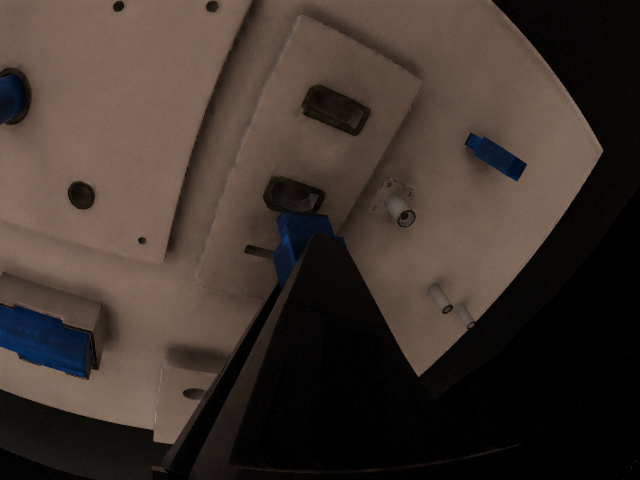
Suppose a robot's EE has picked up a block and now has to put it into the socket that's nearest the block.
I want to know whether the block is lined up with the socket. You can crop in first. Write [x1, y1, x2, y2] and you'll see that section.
[220, 160, 330, 270]
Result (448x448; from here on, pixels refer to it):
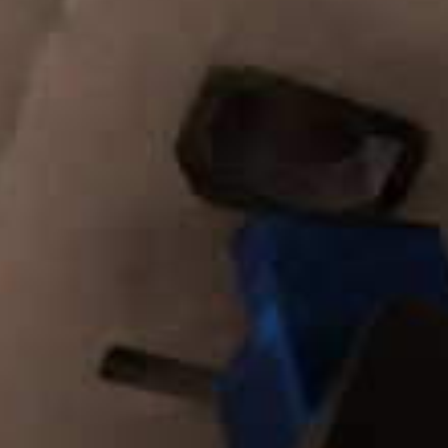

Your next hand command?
Swing the block's rear end 21.9° closer to the camera, pivoting on its leading end. Then guide it straight in.

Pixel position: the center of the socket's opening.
(297, 160)

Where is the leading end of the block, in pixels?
(326, 246)

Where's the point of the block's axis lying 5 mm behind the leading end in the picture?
(341, 294)

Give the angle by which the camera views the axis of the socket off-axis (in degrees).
30.2

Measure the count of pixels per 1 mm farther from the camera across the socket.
9.3

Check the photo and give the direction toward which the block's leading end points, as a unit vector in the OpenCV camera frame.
[-0.28, -0.83, 0.49]

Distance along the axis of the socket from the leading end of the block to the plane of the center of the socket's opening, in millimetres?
14.5 mm

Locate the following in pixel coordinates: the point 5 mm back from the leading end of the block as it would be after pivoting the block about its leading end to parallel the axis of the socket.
(337, 279)

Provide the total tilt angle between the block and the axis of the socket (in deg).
21.9
